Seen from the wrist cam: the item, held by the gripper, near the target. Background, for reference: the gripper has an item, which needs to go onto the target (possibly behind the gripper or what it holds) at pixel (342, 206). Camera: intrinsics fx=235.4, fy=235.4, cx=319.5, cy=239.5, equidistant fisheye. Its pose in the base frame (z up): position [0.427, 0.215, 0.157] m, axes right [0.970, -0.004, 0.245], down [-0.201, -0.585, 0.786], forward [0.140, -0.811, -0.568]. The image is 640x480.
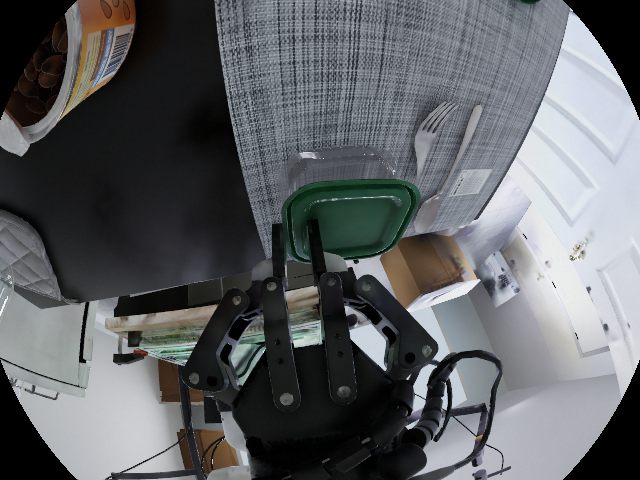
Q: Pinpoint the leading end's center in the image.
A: (348, 224)

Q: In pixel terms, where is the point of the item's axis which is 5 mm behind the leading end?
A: (350, 230)

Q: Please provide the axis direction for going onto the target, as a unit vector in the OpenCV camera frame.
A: [-0.25, -0.79, 0.57]

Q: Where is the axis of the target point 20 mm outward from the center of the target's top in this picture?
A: (351, 225)

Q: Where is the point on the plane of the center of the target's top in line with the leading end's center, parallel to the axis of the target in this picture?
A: (338, 201)

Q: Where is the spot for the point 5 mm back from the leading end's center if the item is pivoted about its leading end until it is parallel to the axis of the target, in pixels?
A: (351, 229)

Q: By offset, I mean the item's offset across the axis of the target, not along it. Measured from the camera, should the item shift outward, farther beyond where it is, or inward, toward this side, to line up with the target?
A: Outward

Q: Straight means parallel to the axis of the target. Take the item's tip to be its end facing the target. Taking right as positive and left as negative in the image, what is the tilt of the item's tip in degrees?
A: 7°

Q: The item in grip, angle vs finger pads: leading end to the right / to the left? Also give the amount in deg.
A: Unclear from this view: probably between 16° left and 15° right. I'd look again from closer, or from another side.

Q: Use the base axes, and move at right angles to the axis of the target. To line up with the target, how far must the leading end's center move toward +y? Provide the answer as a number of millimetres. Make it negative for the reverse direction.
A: -6.0

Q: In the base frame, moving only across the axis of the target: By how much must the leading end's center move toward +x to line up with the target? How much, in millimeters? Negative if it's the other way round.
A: +3.6

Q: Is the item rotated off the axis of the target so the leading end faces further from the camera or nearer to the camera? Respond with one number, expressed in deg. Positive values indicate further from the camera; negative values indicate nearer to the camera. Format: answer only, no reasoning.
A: 0

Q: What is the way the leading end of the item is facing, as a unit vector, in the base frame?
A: [0.11, 0.04, -0.99]

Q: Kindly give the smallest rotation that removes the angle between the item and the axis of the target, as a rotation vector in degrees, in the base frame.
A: [-2, 6, 0]
